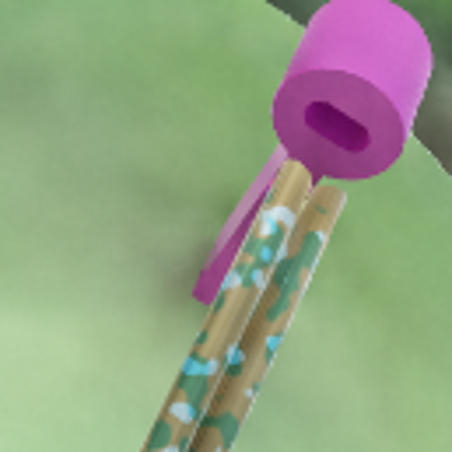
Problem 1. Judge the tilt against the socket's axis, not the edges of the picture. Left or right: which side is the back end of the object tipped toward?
Left
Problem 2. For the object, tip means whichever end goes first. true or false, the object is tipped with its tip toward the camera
true
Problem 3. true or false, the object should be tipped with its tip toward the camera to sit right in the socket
false
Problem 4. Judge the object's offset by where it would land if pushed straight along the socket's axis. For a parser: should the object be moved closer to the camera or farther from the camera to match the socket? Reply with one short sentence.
It should be moved farther from the camera.
